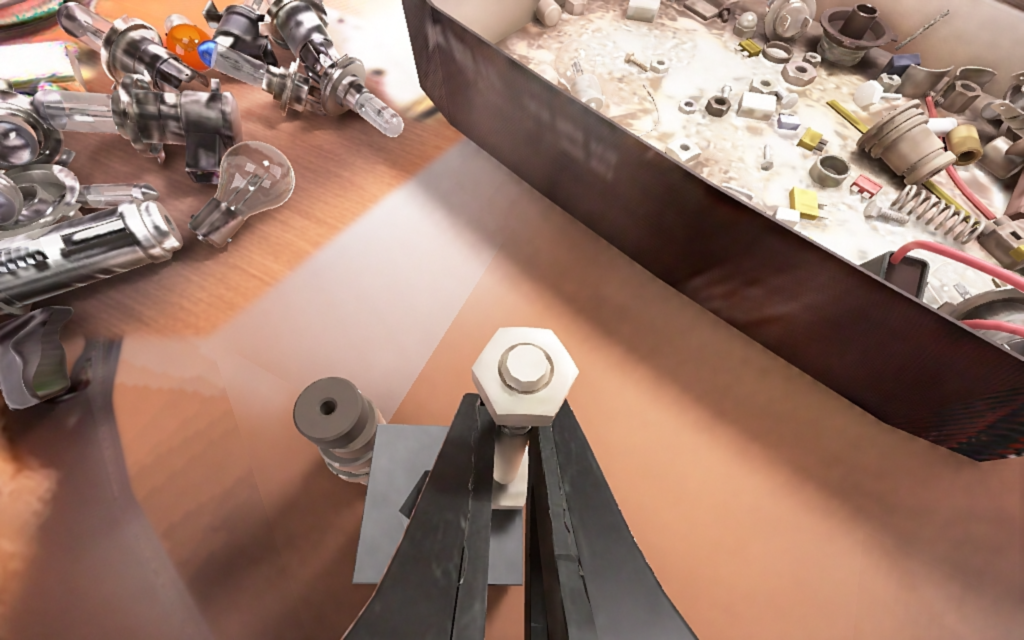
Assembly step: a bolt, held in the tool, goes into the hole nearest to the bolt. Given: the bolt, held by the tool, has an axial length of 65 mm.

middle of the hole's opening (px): x=443, y=511
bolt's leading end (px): x=503, y=476
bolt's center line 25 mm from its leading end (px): x=509, y=450
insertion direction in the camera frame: [-0.05, 0.49, 0.87]
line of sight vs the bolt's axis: 11°
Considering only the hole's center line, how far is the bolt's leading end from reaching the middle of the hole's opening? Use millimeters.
Can't tell exactly from nearly end-on: roughly 0 to 4 mm. A look from the side would help.
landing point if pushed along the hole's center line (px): x=503, y=476
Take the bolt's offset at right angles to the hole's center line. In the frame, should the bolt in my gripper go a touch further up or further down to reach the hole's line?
down
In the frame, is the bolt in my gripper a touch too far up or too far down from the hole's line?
up
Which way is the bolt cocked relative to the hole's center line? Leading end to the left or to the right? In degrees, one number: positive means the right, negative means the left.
0
